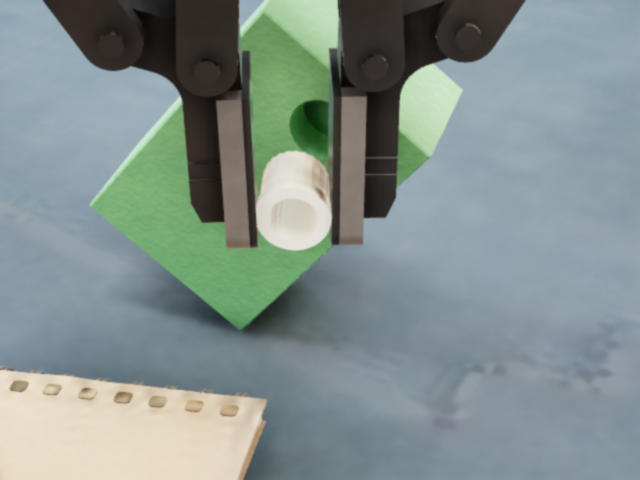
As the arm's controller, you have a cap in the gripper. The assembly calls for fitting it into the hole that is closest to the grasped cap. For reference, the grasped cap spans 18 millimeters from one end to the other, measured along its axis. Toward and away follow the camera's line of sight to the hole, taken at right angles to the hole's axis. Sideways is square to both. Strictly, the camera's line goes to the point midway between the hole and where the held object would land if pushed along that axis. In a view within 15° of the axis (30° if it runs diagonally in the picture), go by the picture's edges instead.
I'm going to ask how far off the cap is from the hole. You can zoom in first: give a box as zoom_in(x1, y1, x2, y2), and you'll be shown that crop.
zoom_in(180, 20, 430, 270)
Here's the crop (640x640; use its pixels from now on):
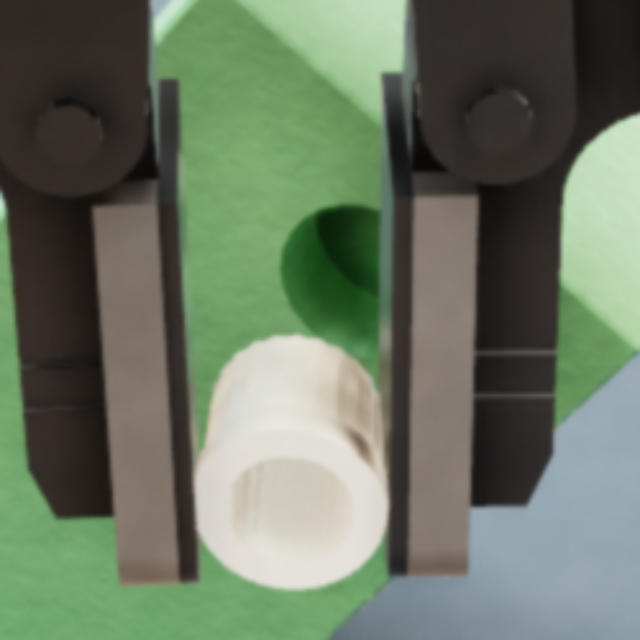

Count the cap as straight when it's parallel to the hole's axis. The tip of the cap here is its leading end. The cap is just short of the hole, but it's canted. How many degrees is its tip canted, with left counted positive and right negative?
+14°

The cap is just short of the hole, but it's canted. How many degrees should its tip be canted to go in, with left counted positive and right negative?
-14°

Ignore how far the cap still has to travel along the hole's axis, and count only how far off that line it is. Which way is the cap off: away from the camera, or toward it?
toward

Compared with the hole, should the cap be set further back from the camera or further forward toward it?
Further back

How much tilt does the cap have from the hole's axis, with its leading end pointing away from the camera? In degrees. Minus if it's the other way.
7

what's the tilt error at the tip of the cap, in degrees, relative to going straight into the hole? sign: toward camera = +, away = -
-7°

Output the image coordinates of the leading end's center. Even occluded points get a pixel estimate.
(296, 396)

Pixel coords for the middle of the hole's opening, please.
(364, 282)

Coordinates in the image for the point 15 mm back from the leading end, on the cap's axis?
(288, 491)

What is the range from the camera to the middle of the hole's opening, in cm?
36.0 cm

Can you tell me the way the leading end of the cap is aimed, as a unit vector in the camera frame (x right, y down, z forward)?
[0.03, -0.56, 0.83]

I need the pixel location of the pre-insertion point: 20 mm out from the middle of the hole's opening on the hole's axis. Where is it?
(297, 391)

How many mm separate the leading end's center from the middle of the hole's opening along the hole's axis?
28.1 mm

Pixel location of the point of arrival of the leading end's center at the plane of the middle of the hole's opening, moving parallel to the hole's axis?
(390, 241)
